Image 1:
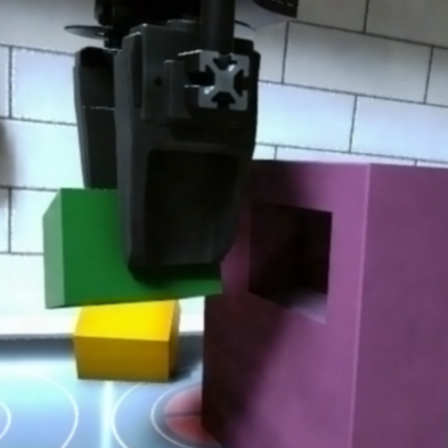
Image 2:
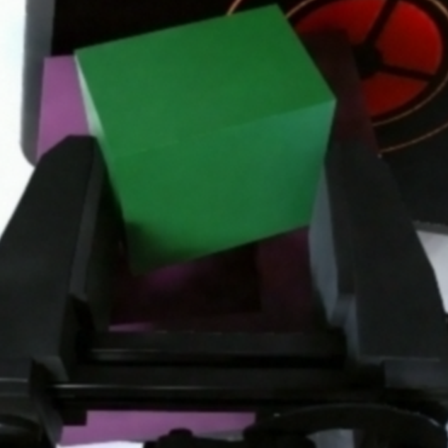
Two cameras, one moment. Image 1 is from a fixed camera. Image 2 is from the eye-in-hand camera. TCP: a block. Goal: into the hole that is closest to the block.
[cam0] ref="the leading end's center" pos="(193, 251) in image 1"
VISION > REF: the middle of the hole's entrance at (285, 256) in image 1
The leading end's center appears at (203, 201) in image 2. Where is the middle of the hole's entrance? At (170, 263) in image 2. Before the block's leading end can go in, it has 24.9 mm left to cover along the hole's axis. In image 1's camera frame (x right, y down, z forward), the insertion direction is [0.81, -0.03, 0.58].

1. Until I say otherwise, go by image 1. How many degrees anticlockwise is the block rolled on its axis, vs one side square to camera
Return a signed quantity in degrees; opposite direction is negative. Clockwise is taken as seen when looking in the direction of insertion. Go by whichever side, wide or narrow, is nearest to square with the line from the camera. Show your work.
Across its leading end, its midline runs from (191, 206) to (196, 297)
Square to the camera, that would run from (192, 206) to (194, 297)
So it's rolled about 6° anticlockwise
=> 6

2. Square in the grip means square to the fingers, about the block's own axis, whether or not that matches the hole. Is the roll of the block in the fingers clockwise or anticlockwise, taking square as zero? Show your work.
Across its leading end, its midline runs from (191, 206) to (196, 297)
Square in the fingers, that would run from (196, 206) to (190, 295)
So it's rolled about 21° anticlockwise
=> anticlockwise

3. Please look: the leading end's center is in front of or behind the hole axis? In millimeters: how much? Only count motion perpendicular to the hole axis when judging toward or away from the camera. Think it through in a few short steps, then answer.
Image 1: leading end at (193, 251), hole at (285, 256)
Image 2: leading end at (203, 201), hole at (170, 263)
Let g be the gap along the axis, d the offset away from image 1's camera, and s the offset downward in image 1
s ≈ -2.9 mm
In image 1 it looks 25.9 mm out along the axis: 0.84 g + 0.54 d + 0.01 s = 25.9
In image 2 it looks 9.4 mm across the axis (right is positive): 1.0 d - 0.05 s = 9.4
Solving: g = 24.9 mm, d = 9.3 mm
=> 9.3 mm behind

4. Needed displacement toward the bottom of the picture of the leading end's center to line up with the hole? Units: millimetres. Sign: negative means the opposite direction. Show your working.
Leading end at (193, 251), hole at (285, 256)
Gap along the axis ≈ 24.9 mm
Pushed straight in, it lands at (268, 248)
Its miss has a component of 9.4 px toward the top of the picture
Scale that way ≈ 3.29 px/mm
Offset = 9.4 / 3.29 = 2.9 mm
=> 2.9

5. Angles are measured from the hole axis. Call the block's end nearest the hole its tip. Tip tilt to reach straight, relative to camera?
4° away from the camera.

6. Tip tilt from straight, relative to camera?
4° toward the camera.

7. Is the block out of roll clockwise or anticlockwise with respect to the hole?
anticlockwise

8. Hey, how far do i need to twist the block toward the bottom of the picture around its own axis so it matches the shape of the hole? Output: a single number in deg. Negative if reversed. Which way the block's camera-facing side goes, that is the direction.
15

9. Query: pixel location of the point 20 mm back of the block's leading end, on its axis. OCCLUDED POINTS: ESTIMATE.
(120, 253)

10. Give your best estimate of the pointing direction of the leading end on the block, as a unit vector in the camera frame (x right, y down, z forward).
[0.85, -0.01, 0.53]

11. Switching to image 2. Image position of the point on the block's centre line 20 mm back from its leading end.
(202, 138)

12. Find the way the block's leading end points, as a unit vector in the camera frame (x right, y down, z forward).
[-0.02, 0.57, 0.82]

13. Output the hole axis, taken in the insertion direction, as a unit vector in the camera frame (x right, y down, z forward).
[0.05, 0.57, 0.82]

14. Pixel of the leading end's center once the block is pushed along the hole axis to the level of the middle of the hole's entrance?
(210, 263)

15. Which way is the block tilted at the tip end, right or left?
Left

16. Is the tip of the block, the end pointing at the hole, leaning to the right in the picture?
No
